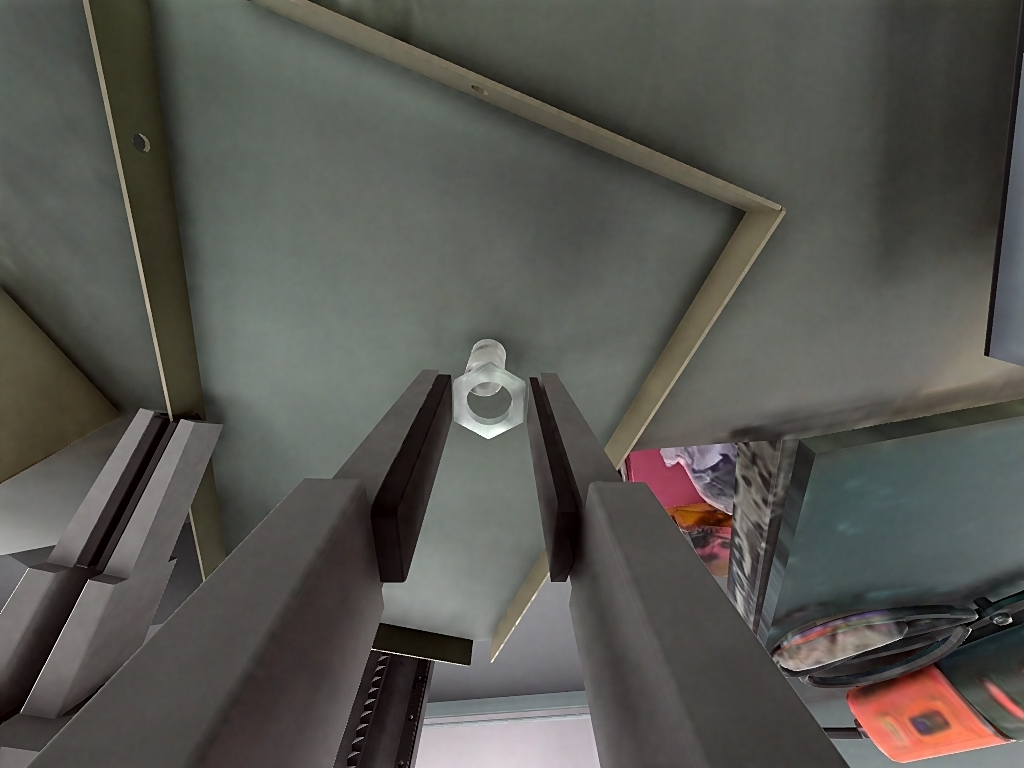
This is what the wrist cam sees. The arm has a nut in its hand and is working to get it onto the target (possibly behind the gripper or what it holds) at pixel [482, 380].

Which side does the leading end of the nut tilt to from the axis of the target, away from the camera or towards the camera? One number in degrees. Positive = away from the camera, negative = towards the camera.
10
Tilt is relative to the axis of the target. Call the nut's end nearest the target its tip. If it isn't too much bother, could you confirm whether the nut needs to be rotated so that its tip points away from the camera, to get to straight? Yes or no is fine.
No
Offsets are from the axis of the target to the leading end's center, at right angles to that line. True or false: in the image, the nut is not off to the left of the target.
True
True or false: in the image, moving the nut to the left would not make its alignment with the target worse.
True
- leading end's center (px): (489, 398)
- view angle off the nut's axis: 22°
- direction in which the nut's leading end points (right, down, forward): [-0.05, -0.34, 0.94]
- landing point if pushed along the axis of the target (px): (492, 381)
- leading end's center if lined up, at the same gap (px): (479, 397)
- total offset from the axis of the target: 2.6 mm
